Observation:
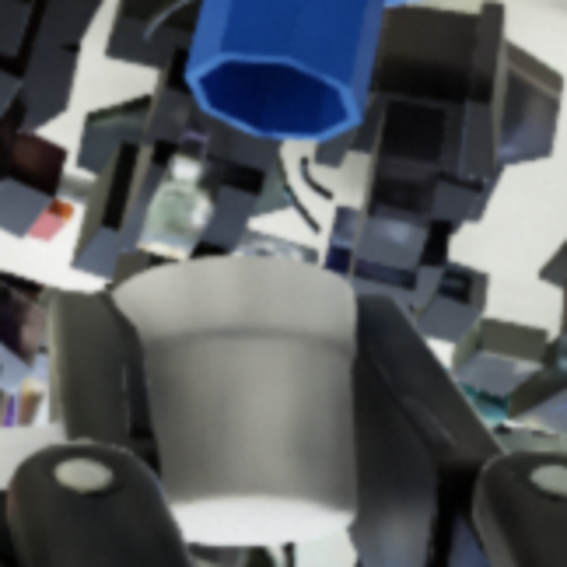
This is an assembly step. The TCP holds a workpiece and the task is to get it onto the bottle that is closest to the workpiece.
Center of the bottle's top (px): (272,98)
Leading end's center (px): (230,299)
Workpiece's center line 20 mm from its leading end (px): (244,492)
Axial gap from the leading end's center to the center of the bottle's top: 24 mm
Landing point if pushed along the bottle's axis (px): (274,99)
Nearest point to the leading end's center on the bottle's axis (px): (228,298)

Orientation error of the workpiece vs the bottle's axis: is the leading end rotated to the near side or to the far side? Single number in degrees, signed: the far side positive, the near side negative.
1

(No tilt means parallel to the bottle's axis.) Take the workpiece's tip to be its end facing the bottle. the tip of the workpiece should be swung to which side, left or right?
right

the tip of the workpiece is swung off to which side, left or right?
left
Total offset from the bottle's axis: 0 mm
